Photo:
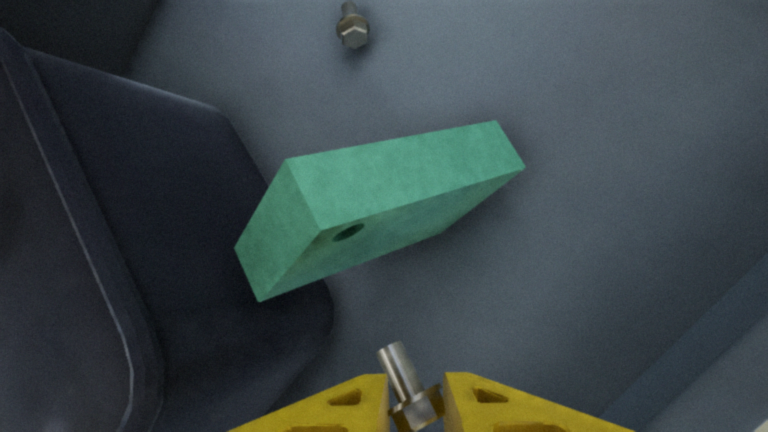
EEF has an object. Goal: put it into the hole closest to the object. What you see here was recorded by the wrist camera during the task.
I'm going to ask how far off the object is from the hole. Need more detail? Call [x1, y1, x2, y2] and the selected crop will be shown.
[180, 122, 490, 432]
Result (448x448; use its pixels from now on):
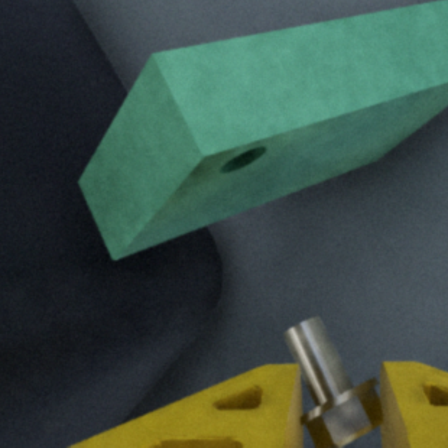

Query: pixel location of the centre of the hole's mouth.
(243, 160)

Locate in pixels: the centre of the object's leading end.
(301, 325)

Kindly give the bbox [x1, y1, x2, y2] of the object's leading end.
[282, 315, 319, 335]

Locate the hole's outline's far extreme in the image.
(245, 165)

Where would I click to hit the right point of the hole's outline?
(267, 148)

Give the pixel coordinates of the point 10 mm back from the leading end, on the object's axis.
(332, 391)

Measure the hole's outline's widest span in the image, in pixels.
53 px

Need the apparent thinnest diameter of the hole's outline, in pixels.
13 px

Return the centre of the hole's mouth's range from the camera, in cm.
10.4 cm

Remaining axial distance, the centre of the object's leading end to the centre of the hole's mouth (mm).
25.3 mm

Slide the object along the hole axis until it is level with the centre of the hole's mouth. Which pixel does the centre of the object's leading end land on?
(225, 174)

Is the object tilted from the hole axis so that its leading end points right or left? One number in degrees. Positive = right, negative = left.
1

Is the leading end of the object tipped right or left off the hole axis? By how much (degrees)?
Right, 1°

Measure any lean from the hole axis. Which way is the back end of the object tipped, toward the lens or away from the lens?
Toward the lens

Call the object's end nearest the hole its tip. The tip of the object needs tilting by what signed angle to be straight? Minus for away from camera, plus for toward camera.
+8°

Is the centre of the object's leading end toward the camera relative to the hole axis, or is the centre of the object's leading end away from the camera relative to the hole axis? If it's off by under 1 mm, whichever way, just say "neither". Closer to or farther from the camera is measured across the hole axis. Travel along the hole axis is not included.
Away

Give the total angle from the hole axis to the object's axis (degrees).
8°
